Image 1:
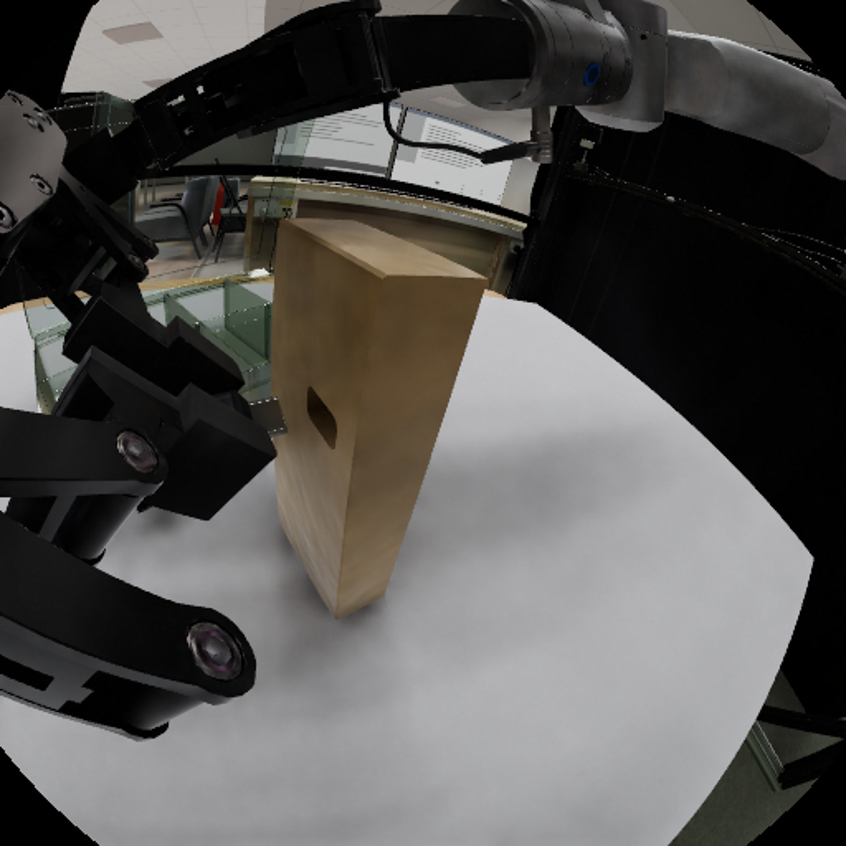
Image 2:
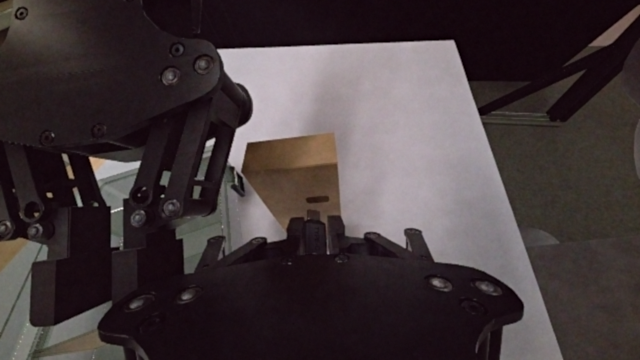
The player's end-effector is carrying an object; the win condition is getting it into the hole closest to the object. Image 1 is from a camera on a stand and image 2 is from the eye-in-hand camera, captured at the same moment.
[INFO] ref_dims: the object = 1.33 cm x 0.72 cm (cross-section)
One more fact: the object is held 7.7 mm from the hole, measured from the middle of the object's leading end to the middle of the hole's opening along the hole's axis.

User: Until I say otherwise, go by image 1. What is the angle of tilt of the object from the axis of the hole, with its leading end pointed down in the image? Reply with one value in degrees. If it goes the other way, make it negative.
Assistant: 0
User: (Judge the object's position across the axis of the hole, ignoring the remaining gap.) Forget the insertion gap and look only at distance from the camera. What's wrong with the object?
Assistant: Too far from the camera.
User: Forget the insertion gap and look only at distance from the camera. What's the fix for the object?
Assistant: Move it toward the camera.
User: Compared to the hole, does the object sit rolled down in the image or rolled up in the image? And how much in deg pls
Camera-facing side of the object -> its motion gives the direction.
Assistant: down, 32°
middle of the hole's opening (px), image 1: x=320, y=417
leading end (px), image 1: x=281, y=414
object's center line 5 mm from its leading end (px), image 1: x=258, y=420
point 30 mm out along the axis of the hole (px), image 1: x=178, y=454
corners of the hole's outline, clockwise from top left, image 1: x=308, y=381, x=337, y=421, x=334, y=454, x=306, y=413
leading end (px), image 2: x=313, y=210
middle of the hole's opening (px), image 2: x=317, y=199
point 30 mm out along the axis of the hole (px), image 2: x=319, y=248
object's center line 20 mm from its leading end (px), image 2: x=314, y=244
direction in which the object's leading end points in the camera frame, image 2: [-0.04, -0.83, 0.56]
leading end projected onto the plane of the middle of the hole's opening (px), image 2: x=313, y=199
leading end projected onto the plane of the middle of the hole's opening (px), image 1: x=315, y=406
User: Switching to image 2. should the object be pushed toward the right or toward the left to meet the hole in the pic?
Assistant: toward the right
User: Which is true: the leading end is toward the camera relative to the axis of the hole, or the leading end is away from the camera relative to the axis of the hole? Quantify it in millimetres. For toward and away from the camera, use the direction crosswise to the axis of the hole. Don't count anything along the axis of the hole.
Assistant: toward, 0.6 mm
